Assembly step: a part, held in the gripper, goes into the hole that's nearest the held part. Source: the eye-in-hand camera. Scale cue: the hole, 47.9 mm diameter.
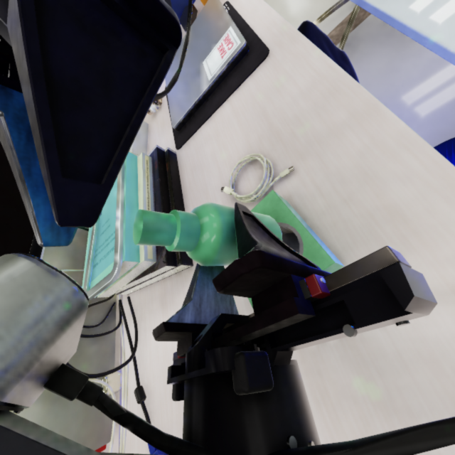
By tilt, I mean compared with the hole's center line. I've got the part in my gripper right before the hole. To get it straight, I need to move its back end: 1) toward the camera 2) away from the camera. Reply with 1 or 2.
1
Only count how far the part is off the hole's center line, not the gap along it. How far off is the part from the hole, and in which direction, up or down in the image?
4 mm up
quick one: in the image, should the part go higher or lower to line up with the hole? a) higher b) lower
b
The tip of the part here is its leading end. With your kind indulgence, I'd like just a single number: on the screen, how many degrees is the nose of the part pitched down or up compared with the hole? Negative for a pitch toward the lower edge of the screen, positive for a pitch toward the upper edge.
+9°
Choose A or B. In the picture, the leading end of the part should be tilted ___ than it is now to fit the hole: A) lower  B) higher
A
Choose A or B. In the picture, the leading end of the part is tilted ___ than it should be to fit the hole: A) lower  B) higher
B
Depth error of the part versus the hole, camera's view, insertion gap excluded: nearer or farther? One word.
farther
